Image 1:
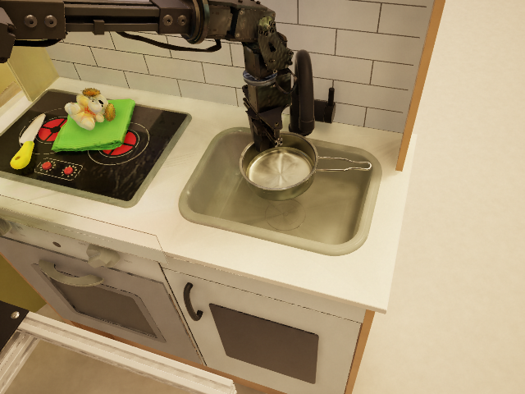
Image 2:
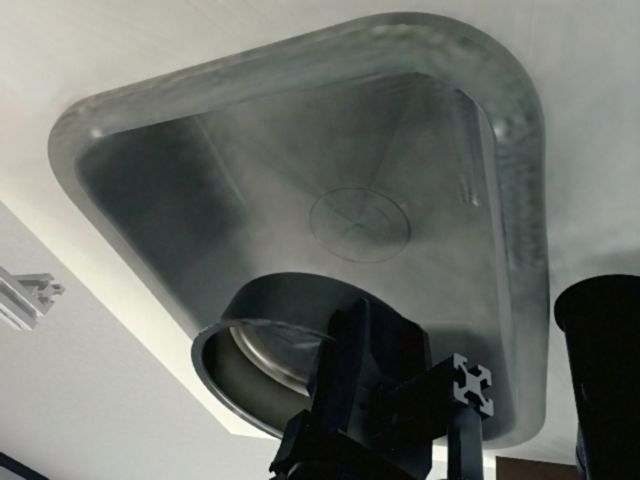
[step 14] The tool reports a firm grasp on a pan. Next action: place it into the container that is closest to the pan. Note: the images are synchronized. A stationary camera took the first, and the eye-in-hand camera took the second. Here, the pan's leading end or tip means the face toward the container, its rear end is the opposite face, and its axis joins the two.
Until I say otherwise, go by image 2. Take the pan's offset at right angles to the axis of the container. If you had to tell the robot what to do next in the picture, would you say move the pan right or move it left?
I'd say move it left.
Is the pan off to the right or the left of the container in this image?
The right
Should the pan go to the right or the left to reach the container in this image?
The left
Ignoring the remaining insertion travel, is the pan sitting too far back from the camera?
No.
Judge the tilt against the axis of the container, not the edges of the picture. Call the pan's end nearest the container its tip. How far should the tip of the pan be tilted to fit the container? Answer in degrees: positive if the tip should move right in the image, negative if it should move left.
-4°
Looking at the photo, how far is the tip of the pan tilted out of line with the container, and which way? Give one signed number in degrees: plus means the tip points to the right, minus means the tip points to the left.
4°
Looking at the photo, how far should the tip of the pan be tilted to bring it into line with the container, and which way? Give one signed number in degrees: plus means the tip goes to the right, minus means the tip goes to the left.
-4°
